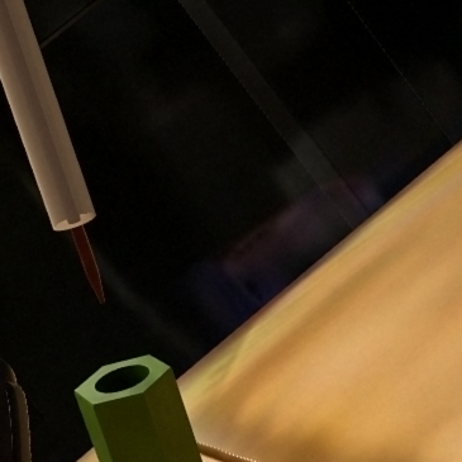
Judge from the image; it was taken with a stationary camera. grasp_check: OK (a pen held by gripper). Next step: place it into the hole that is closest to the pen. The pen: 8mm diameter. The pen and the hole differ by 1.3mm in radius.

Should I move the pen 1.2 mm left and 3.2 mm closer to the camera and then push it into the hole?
Yes. It's already straight, so go ahead.

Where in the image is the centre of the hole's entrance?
[122, 378]

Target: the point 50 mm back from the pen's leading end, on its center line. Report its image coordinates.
[11, 37]

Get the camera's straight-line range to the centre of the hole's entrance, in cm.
20.6 cm

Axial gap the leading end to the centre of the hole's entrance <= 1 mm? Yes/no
no

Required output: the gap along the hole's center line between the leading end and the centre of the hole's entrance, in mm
14.1 mm

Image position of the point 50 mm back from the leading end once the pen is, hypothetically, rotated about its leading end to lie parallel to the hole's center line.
[11, 37]

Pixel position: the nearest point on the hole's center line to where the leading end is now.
[98, 310]

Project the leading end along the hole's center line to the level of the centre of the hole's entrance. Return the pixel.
[125, 370]
